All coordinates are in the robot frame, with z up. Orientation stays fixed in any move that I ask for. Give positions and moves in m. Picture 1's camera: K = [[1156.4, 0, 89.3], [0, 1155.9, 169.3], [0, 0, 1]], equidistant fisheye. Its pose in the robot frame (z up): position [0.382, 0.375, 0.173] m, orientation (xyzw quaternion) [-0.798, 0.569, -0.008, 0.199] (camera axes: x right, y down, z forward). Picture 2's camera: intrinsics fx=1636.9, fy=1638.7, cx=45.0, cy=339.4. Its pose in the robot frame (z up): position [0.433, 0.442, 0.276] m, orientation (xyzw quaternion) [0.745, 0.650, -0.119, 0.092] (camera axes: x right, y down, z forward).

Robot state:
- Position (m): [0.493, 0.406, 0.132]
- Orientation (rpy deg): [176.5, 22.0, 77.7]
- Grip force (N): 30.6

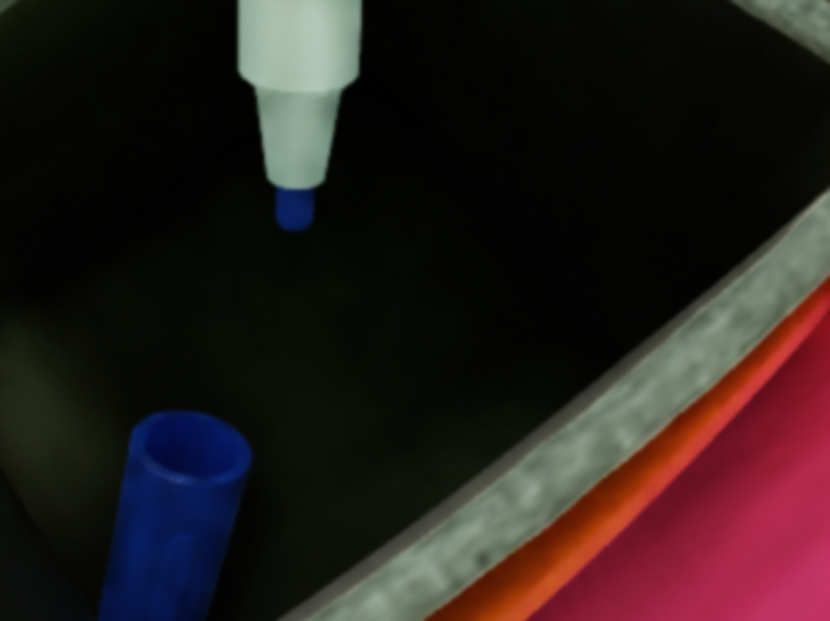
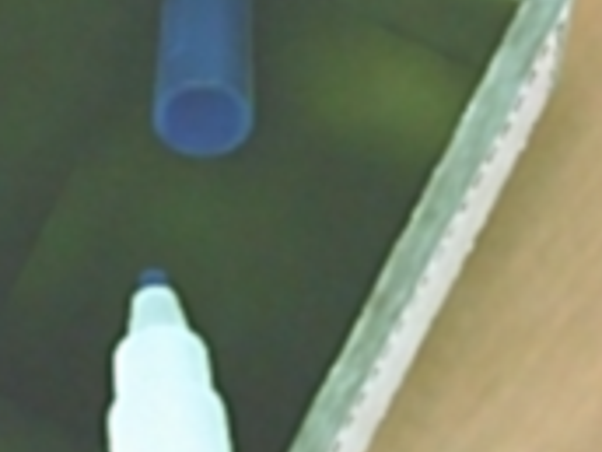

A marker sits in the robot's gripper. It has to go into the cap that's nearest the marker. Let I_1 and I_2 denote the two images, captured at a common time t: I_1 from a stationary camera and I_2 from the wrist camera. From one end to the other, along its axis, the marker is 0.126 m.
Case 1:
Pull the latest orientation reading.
[176.5, 22.0, 77.7]
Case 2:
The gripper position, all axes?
[0.493, 0.406, 0.132]
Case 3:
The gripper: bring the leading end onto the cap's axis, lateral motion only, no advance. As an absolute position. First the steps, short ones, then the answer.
Now at [0.493, 0.406, 0.132]
Move by [0.001, 0.006, -0.001]
x: 0.493 + 0.001 = 0.494
y: 0.406 + 0.006 = 0.412
z: 0.132 - 0.001 = 0.131
Answer: [0.494, 0.412, 0.131]
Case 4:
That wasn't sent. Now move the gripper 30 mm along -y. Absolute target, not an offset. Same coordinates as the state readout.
[0.493, 0.376, 0.132]
